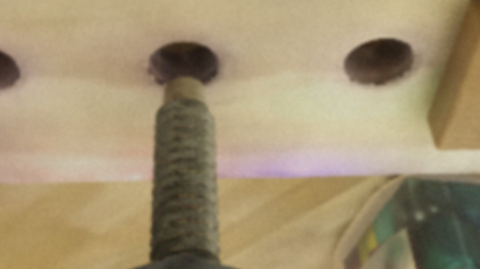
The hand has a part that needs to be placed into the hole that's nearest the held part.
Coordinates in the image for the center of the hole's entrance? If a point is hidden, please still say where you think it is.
(183, 66)
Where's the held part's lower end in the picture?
(185, 89)
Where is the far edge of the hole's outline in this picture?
(183, 88)
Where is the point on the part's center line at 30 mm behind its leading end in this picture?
(184, 222)
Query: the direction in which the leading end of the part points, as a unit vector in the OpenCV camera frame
[0.01, -0.68, 0.74]
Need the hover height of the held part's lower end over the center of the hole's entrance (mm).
7.5 mm
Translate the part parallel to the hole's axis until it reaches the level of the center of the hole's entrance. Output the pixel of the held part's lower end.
(184, 61)
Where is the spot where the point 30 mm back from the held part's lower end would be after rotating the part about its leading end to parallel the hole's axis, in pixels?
(189, 228)
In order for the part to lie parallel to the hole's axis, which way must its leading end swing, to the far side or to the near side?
Near side
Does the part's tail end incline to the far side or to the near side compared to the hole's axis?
Near side
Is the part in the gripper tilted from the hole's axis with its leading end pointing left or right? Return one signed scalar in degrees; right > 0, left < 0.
2
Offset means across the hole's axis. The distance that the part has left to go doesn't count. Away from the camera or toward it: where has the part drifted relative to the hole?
Toward it
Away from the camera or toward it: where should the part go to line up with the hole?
Away from it
